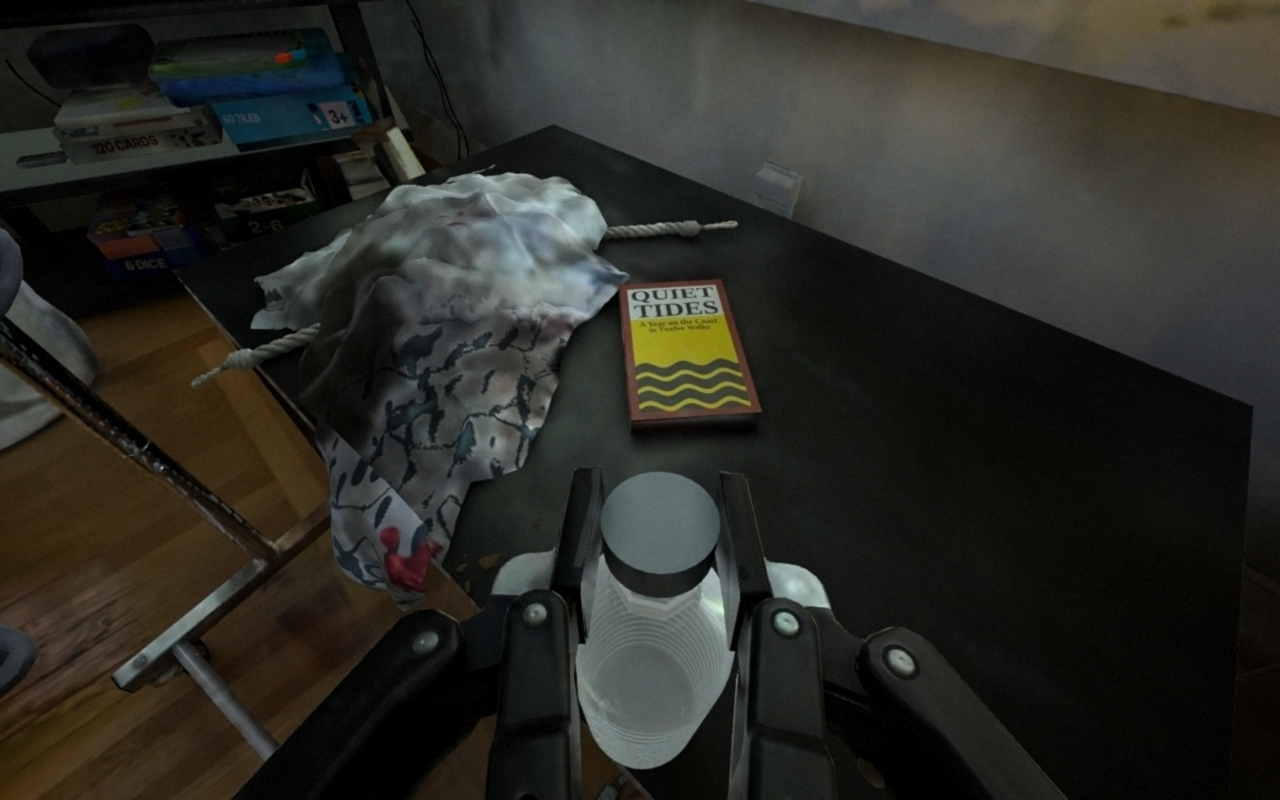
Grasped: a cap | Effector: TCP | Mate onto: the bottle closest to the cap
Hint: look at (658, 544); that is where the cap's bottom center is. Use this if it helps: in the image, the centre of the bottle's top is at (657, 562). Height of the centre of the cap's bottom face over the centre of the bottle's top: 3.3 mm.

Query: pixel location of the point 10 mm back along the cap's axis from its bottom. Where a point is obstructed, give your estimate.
(660, 522)

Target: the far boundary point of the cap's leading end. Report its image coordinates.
(664, 498)

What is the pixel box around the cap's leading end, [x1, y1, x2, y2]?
[603, 498, 714, 598]

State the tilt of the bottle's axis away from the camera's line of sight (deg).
23

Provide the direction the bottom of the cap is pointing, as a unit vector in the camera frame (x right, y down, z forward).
[0.00, 0.73, 0.68]

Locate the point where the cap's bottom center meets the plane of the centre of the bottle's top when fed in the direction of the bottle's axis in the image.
(658, 549)

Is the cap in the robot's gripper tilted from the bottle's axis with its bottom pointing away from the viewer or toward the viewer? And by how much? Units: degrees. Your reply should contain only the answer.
6° toward

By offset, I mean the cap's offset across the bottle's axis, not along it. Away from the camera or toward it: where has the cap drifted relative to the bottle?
Away from it

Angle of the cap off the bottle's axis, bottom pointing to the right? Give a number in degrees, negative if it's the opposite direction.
2

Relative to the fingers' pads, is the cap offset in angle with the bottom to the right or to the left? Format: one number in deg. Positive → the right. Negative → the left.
0
